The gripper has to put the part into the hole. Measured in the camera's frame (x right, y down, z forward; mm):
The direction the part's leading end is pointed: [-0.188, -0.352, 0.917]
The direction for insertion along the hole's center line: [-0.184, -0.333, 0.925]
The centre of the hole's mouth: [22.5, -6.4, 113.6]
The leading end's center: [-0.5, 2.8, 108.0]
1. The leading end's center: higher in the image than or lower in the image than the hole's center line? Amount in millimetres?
Lower, 6.8 mm

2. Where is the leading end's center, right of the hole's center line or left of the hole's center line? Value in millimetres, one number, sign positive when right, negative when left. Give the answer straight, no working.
-24.1

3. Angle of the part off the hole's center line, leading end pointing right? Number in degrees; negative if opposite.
-0.3

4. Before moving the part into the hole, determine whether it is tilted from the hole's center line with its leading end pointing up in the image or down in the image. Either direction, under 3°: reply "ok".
ok
